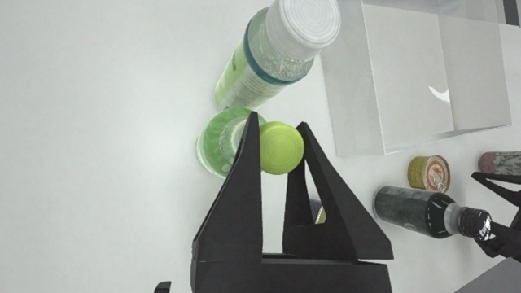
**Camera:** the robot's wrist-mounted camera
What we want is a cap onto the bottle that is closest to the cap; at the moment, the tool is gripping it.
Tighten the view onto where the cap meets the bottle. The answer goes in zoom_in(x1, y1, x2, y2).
zoom_in(210, 100, 310, 200)
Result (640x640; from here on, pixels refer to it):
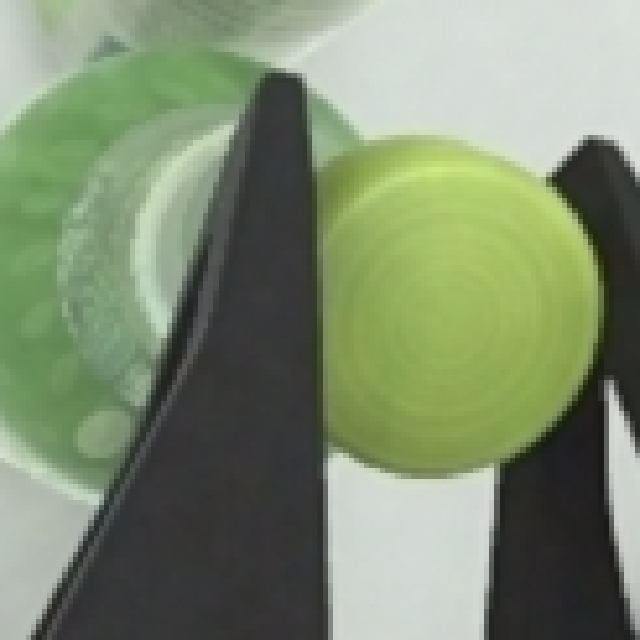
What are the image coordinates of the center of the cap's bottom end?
[409, 294]
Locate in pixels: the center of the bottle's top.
[305, 249]
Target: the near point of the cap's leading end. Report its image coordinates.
[252, 315]
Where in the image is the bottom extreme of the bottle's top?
[327, 377]
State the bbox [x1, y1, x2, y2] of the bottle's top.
[181, 121, 419, 377]
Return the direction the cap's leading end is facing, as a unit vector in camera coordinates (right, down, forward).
[-0.21, -0.21, 0.95]
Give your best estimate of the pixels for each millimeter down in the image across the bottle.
10.0
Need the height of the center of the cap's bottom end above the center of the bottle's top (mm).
10.2 mm
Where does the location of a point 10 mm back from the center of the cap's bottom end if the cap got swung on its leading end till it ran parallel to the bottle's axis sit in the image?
[457, 288]
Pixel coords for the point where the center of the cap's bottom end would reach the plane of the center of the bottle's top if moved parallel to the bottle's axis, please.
[368, 299]
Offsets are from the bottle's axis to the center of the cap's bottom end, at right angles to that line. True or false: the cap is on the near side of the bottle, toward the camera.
False
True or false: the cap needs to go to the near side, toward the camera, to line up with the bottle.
True
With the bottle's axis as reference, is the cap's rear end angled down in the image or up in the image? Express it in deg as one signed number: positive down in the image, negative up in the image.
13
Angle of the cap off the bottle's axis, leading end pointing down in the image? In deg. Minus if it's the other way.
-13
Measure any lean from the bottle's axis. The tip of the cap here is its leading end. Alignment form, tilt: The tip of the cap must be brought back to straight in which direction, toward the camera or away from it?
The tip must be brought back 10° toward the camera.
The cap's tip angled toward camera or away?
away
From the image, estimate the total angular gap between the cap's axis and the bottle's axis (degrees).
17°
